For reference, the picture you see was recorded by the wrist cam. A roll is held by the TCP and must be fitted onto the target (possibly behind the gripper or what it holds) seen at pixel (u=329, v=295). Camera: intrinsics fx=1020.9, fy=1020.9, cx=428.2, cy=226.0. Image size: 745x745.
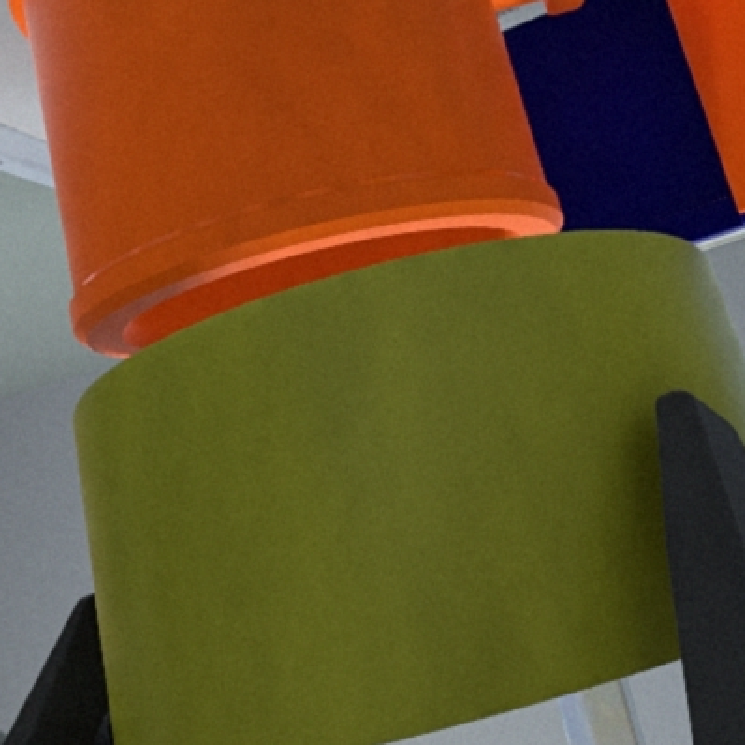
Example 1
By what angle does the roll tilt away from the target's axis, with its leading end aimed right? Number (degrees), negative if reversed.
0
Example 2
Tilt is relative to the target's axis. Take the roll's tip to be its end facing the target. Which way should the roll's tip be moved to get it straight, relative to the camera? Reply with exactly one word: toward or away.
toward
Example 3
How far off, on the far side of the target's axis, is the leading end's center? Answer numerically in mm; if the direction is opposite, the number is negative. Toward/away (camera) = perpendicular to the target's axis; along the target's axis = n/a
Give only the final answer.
-1
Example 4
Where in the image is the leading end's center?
(401, 357)
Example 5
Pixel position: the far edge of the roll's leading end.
(407, 411)
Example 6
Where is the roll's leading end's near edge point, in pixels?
(389, 259)
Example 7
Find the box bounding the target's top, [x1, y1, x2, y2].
[79, 212, 558, 359]
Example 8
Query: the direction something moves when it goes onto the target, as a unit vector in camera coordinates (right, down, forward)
[-0.25, -0.94, 0.23]
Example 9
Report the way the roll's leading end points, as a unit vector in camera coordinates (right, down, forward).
[-0.24, -0.91, 0.33]
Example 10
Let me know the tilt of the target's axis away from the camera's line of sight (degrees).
79
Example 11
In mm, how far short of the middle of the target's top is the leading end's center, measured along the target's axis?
12 mm
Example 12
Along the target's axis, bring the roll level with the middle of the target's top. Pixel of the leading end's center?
(382, 280)
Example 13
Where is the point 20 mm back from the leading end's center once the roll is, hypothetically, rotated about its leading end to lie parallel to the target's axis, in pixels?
(434, 490)
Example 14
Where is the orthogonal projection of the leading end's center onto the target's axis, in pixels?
(347, 371)
